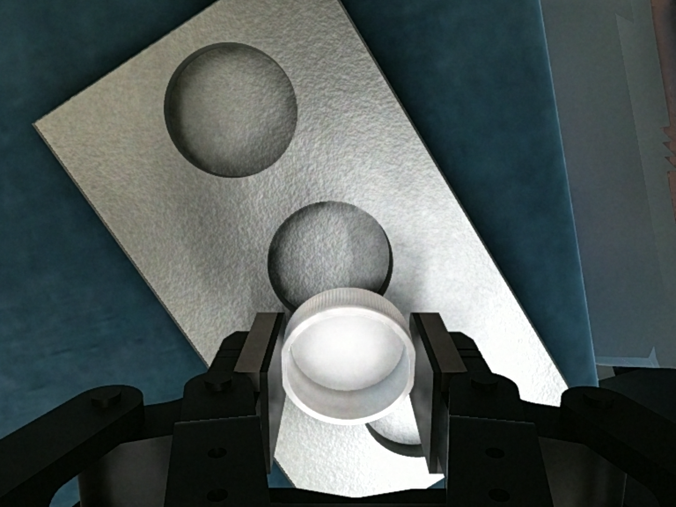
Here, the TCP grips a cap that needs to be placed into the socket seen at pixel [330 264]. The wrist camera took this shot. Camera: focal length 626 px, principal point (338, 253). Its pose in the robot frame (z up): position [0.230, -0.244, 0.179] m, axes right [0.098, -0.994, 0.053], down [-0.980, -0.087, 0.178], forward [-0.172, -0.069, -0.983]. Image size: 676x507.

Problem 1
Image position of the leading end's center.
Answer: (347, 339)
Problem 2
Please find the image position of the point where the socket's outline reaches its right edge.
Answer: (393, 263)
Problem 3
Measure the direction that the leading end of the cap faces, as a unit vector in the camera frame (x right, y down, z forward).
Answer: [0.00, -0.39, 0.92]
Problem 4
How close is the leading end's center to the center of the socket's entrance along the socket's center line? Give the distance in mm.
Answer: Can't tell exactly when looking along the axis: probably 0 to 16 mm. A side view would settle it.
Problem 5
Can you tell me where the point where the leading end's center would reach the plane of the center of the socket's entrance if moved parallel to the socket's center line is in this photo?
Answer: (344, 328)
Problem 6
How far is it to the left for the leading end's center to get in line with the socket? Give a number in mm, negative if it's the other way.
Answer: 3.8
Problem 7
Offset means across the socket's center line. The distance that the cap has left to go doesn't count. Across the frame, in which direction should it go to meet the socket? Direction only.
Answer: left
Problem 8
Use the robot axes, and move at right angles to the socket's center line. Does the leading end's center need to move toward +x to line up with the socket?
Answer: Yes
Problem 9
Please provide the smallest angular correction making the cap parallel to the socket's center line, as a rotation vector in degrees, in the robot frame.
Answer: [2, 13, 0]
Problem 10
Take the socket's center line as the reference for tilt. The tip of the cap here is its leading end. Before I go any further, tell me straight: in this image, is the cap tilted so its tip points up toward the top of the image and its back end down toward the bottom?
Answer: Yes
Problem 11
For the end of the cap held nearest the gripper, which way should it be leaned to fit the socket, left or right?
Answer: right
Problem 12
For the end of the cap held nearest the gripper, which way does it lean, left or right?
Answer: left
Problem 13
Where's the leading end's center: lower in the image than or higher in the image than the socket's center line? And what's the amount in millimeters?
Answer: Lower, 17.7 mm
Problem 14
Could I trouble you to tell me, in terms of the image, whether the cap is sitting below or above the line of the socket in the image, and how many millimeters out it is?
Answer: Below, 17.7 mm
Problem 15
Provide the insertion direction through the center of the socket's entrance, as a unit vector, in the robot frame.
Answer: [0.00, 0.00, -1.00]
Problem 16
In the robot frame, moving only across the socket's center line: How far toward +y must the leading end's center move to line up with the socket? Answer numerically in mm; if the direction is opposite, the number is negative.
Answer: 5.5
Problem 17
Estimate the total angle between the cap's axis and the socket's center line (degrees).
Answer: 13°
